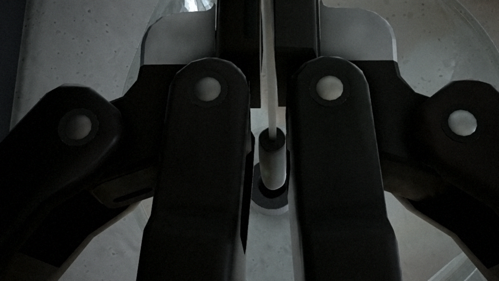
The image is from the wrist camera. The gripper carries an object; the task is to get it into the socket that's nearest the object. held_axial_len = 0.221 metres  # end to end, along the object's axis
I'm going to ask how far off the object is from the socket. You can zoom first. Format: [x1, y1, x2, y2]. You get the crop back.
[220, 140, 320, 240]
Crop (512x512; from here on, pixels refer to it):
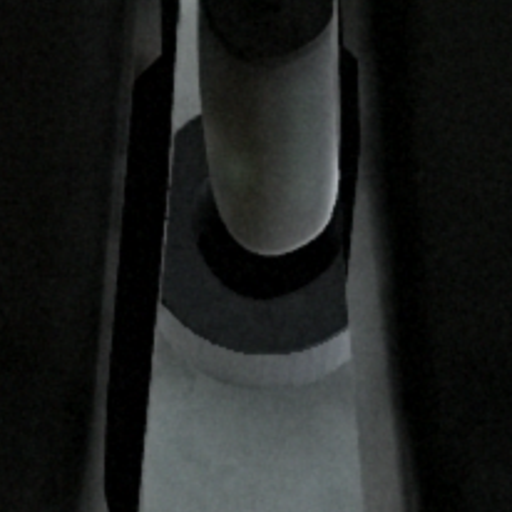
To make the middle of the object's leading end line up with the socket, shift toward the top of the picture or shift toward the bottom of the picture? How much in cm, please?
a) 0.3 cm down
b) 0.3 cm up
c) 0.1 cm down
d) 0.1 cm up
b
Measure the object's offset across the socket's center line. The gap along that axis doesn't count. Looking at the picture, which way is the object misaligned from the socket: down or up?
Down
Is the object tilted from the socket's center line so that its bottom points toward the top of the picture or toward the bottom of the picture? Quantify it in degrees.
down, 0.6°
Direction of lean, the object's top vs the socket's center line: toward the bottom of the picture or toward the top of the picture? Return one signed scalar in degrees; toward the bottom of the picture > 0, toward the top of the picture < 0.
-0.6
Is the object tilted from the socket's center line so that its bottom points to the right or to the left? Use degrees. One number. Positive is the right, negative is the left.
0.8
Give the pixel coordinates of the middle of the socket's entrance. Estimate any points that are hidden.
(267, 222)
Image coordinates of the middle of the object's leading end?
(274, 199)
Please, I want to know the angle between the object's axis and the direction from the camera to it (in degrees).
11.7°
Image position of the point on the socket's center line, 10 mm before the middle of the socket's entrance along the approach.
(268, 205)
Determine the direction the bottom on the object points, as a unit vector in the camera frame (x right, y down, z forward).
[0.04, 0.27, 0.96]
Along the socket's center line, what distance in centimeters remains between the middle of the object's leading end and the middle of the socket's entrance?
Unclear when looking along the axis: probably 0.2 to 3.6 cm. A look from the side would help.
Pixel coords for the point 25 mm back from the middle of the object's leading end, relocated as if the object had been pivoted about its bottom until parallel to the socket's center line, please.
(277, 148)
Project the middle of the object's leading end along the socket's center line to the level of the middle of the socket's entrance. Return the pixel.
(271, 247)
